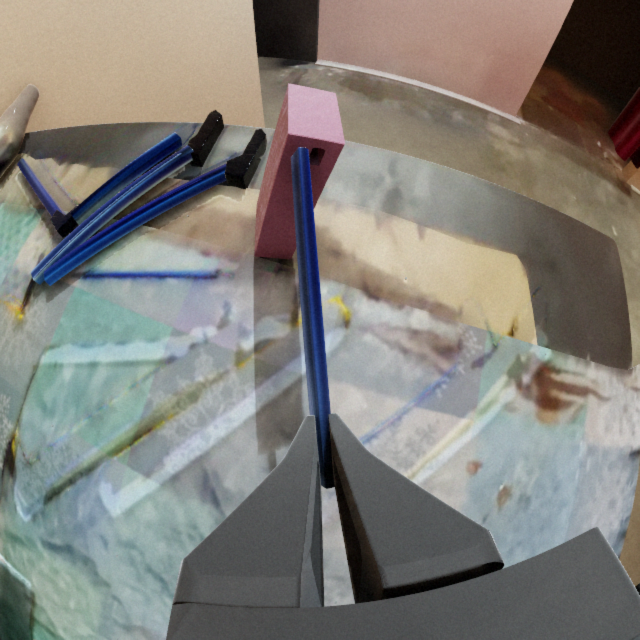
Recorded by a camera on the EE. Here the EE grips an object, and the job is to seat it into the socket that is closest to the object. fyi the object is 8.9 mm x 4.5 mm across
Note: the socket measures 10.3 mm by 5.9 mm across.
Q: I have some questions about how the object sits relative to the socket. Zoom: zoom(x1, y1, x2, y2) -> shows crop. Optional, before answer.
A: zoom(230, 80, 360, 210)
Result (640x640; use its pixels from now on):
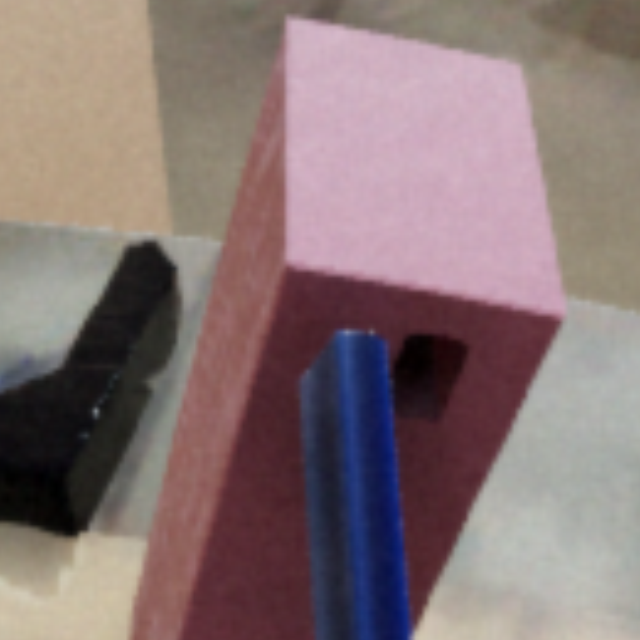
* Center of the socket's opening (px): (424, 377)
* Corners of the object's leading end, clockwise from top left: (339, 326), (390, 336), (345, 391), (296, 383)
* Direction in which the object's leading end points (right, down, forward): [-0.08, -0.99, 0.10]
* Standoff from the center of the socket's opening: 4.5 mm
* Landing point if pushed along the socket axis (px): (341, 325)
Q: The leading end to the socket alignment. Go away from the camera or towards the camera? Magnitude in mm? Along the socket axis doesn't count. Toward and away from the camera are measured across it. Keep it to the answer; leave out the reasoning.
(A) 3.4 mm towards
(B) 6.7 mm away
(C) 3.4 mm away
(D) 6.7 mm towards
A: B
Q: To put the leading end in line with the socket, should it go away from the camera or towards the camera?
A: Away
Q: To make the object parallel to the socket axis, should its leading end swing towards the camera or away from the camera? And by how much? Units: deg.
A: 13.9 deg away
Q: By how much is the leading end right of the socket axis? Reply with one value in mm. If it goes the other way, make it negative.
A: -6.8
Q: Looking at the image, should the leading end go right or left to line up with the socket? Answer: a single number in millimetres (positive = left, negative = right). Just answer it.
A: -6.8
